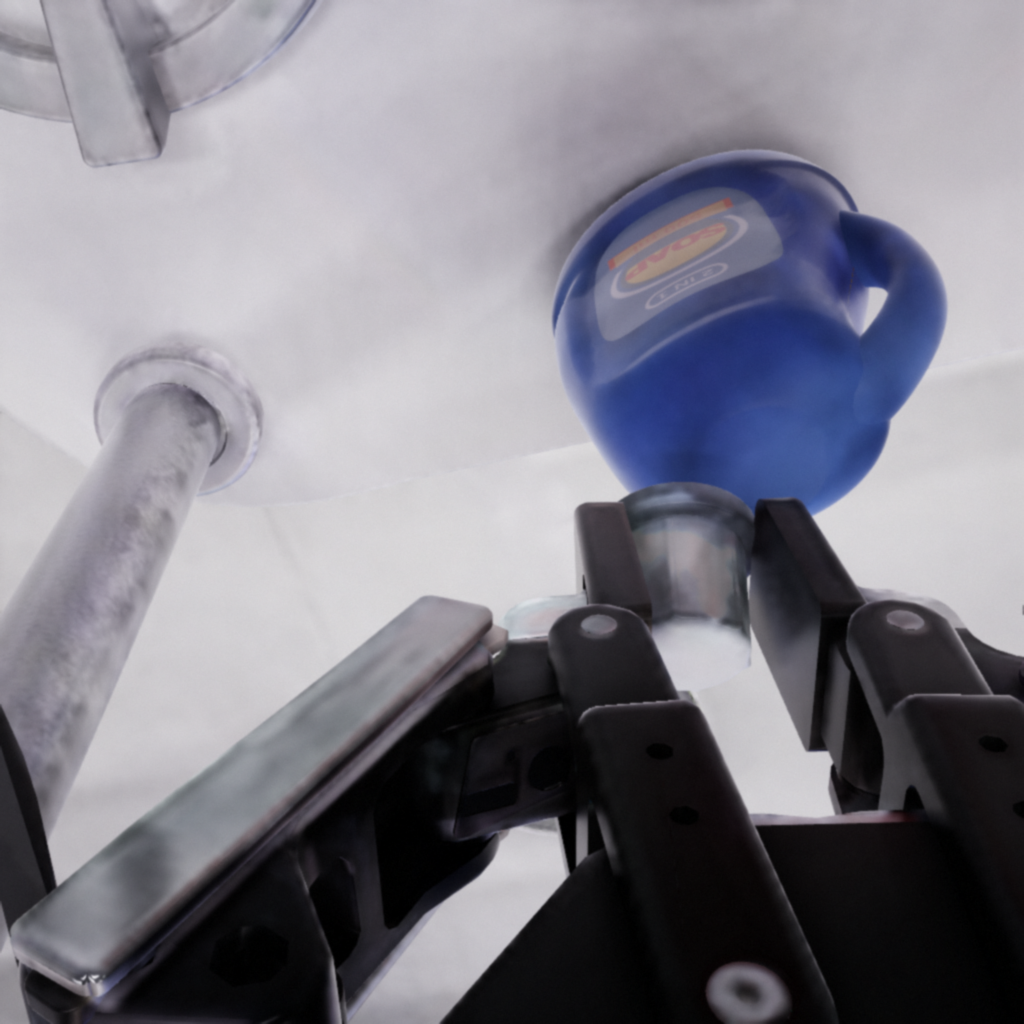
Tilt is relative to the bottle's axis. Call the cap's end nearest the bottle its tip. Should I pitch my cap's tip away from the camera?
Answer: Yes.

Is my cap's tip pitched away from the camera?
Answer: No.

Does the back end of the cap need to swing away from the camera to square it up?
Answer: No

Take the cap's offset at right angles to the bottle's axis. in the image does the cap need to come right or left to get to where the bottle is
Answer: right

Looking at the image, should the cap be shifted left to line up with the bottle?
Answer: No

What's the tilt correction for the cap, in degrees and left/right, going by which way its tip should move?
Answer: 7° left

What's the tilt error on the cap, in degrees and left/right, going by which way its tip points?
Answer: 7° right

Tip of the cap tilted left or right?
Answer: Right
